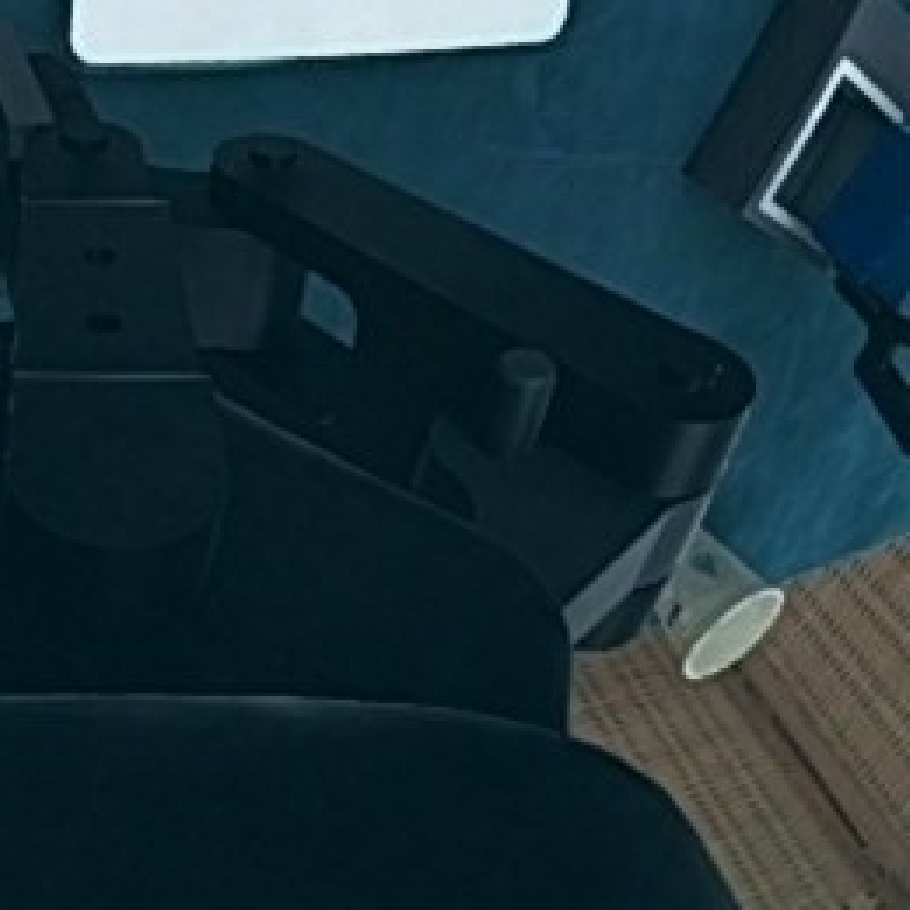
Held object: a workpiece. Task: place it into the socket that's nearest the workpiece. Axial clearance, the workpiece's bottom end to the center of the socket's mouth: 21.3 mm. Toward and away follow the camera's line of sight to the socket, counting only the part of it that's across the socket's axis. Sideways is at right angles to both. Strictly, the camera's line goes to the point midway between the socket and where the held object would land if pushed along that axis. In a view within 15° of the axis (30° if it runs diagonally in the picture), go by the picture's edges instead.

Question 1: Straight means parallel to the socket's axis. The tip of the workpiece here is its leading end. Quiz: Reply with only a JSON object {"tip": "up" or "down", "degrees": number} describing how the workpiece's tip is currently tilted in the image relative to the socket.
{"tip": "up", "degrees": 9}
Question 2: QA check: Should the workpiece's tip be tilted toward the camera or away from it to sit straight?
The tip should be tilted 21° away from the camera.
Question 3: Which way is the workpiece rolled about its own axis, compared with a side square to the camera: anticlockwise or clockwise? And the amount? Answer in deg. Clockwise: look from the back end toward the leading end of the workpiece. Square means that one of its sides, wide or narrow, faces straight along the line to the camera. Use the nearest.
anticlockwise, 6 deg
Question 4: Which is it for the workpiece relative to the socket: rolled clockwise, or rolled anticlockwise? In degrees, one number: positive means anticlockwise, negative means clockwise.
6
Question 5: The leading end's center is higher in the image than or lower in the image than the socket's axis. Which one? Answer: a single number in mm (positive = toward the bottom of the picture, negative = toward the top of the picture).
1
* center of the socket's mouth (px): (836, 160)
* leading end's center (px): (862, 179)
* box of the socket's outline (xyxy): [770, 72, 895, 240]
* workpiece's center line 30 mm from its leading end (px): (904, 217)
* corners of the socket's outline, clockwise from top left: (843, 72), (895, 121), (826, 240), (770, 199)
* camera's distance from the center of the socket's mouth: 63.0 cm
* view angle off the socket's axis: 56 deg
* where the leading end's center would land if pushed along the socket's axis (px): (835, 162)
